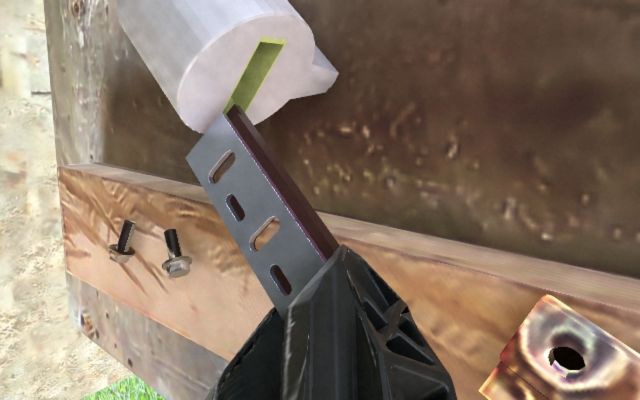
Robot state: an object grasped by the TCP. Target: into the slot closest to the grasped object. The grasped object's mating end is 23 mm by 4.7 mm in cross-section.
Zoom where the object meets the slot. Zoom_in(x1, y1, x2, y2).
zoom_in(90, 0, 460, 370)
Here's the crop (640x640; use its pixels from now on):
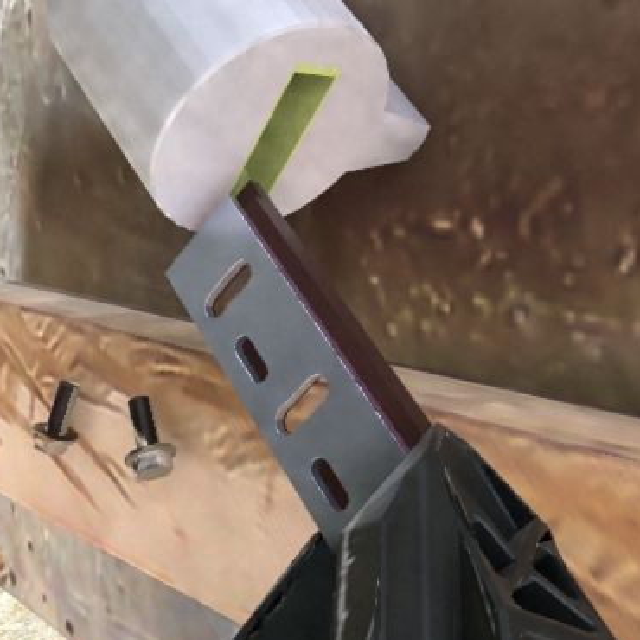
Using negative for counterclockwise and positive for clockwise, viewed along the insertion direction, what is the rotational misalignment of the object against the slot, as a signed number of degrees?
+16°
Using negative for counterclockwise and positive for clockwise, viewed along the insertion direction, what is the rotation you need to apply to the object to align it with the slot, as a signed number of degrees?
-16°
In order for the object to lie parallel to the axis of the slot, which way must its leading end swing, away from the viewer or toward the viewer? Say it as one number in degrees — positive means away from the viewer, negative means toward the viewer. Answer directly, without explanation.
-6
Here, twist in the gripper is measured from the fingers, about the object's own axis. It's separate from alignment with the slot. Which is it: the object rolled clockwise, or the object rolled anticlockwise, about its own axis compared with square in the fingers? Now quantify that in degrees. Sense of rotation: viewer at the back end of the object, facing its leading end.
clockwise, 5°
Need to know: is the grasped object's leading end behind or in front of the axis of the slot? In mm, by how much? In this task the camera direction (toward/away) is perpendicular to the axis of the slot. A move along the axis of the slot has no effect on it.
behind, 6 mm
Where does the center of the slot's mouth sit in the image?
[278, 140]
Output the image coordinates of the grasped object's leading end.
[210, 228]
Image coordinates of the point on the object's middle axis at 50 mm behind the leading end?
[360, 457]
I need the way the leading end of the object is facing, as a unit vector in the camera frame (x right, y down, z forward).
[-0.54, -0.74, 0.40]
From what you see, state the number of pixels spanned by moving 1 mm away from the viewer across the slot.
3.6
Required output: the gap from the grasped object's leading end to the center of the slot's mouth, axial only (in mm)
3 mm
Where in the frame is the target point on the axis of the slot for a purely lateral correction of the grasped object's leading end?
[286, 151]
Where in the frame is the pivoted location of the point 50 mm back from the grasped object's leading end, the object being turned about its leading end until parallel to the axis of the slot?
[367, 463]
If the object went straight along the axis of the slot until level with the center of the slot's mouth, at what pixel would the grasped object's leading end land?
[203, 217]
